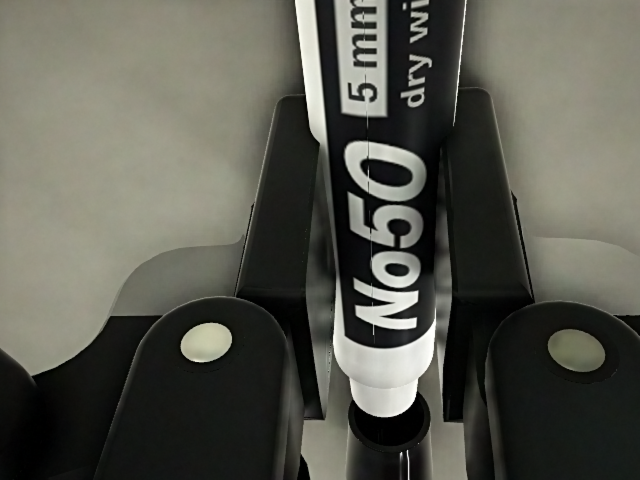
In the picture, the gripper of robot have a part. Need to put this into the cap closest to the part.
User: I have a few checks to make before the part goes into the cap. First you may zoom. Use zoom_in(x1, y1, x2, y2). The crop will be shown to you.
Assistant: zoom_in(230, 140, 570, 480)
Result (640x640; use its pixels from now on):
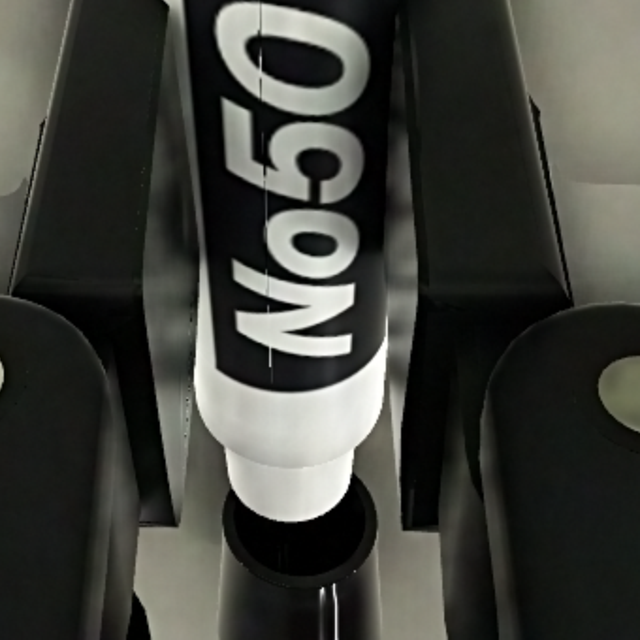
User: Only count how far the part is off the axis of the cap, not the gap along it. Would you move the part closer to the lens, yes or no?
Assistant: Yes
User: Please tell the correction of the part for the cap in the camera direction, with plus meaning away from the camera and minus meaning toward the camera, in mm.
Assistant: -1.5 mm
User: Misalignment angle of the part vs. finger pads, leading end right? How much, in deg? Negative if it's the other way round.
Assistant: 0
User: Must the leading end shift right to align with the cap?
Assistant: yes
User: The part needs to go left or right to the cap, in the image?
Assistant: Right
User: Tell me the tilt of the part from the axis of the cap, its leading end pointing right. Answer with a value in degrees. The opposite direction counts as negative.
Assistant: 0
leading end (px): (289, 467)
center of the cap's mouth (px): (299, 515)
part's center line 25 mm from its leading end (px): (287, 297)
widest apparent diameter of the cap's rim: 133 px
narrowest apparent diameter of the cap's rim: 116 px
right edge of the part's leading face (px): (351, 468)
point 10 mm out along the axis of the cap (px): (299, 459)
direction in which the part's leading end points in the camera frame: [0.08, 0.73, 0.68]
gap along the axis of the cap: 6.3 mm
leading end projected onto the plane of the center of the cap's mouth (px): (289, 502)
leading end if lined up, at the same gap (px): (299, 481)
